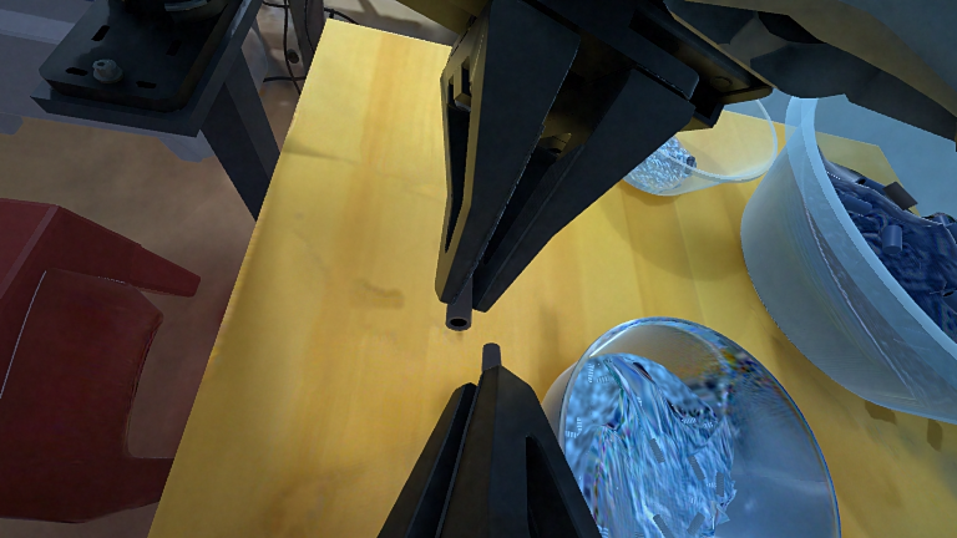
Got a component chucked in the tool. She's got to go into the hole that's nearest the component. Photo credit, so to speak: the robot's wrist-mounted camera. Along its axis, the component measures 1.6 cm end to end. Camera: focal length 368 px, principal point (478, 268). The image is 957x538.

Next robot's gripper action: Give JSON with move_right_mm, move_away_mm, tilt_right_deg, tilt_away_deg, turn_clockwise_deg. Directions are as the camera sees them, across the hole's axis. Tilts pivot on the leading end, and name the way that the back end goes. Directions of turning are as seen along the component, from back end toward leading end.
{"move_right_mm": -9.8, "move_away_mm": 15.1, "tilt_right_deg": -1, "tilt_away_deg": 5, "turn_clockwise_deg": 0}
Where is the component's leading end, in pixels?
(491, 347)
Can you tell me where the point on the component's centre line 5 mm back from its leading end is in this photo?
(491, 364)
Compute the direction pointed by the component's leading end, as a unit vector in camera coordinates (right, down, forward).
[0.01, -0.70, 0.72]
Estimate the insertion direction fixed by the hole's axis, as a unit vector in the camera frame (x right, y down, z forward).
[0.03, -0.75, 0.66]
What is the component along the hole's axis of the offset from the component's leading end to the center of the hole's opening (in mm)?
16 mm
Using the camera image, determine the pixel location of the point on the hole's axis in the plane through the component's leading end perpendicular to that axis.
(454, 371)
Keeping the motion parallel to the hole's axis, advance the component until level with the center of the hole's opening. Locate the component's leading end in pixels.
(492, 297)
